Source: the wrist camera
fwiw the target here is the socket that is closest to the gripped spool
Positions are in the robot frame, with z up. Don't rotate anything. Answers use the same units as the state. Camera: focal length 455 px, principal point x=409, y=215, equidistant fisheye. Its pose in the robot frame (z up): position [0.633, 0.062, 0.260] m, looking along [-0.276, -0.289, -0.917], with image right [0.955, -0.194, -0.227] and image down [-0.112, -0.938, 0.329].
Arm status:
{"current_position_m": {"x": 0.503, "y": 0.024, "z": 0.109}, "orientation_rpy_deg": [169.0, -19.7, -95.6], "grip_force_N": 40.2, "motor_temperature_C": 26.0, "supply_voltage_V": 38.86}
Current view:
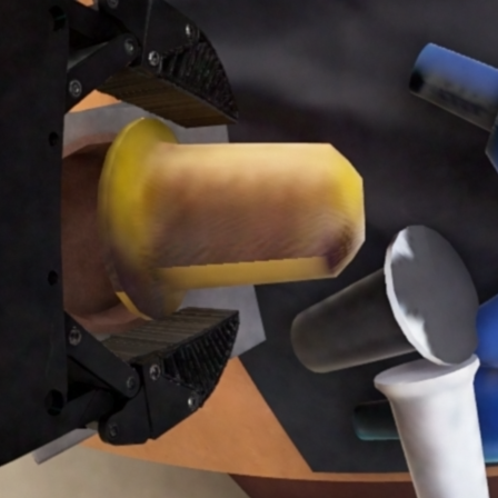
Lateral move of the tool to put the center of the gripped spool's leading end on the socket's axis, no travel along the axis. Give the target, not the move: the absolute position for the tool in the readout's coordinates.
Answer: {"x": 0.502, "y": 0.020, "z": 0.115}
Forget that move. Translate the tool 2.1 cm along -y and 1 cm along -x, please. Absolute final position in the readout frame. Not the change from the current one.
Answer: {"x": 0.493, "y": 0.003, "z": 0.109}
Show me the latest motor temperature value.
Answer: 26.0 C
